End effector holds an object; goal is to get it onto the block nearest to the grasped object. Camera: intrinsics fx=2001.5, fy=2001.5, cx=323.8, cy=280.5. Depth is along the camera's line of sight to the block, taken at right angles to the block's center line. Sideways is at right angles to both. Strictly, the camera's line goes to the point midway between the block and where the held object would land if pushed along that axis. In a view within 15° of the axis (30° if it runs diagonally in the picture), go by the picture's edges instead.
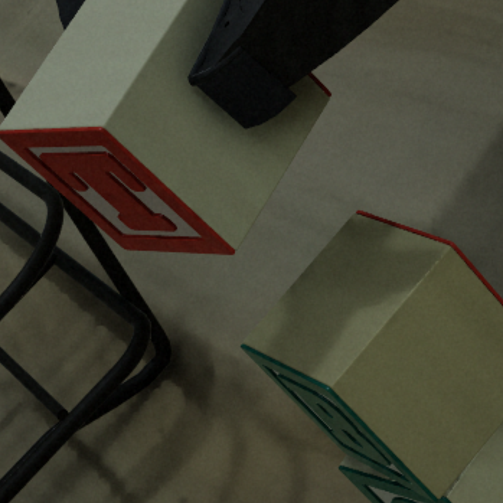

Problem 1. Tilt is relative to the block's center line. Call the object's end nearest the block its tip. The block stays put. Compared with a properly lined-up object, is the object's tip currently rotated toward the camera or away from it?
The tip is rotated 2° away from the camera.
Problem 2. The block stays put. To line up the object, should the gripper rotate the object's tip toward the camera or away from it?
Rotate the tip 2° toward the camera.
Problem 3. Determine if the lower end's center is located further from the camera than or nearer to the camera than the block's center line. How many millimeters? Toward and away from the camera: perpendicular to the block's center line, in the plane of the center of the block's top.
further, 6.2 mm
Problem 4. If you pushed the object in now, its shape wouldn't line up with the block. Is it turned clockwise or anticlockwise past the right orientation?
It's turned anticlockwise past it.
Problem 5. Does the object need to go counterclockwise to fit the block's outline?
No
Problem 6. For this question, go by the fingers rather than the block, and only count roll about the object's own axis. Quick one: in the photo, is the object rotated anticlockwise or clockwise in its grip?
It's rotated anticlockwise in its grip.
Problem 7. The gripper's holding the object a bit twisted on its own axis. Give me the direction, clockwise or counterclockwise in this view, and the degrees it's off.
Counterclockwise, 6°
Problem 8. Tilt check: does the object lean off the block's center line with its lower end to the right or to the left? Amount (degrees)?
right, 3 deg
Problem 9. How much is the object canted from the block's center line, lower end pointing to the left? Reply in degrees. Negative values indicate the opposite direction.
-3
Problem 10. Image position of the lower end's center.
(227, 174)
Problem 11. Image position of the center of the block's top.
(342, 295)
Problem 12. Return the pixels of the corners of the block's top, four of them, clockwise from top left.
(356, 207), (454, 240), (327, 391), (237, 346)
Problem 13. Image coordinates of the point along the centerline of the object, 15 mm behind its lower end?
(162, 112)
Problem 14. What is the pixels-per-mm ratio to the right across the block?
6.4
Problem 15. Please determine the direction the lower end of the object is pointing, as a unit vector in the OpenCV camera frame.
[0.61, 0.59, 0.53]
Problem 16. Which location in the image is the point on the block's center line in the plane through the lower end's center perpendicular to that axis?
(241, 185)
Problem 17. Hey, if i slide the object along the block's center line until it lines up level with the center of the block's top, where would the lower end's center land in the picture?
(327, 282)
